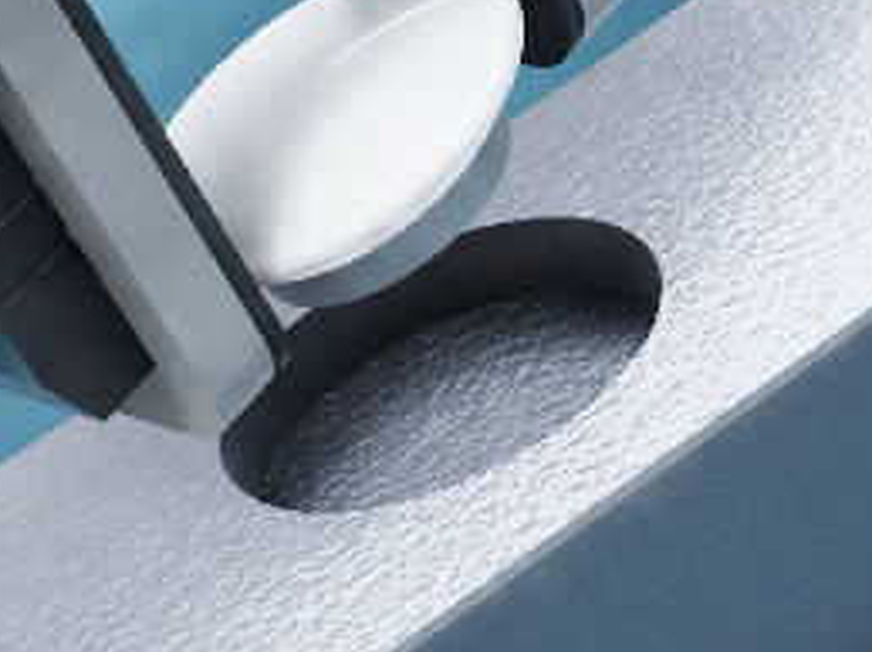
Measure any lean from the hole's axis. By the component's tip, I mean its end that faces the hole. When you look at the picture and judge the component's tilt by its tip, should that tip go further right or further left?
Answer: The tip should go further left.

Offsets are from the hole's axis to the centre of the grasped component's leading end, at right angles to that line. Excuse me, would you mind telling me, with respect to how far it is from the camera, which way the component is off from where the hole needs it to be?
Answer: Too near the camera

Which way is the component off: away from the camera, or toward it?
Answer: toward

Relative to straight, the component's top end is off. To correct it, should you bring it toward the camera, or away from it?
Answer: away

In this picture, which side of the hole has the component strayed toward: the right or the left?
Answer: It has strayed toward the right.

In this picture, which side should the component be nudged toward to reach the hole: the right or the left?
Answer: It should be nudged toward the left.

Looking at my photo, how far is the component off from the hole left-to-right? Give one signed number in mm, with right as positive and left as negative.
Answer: +1.5 mm
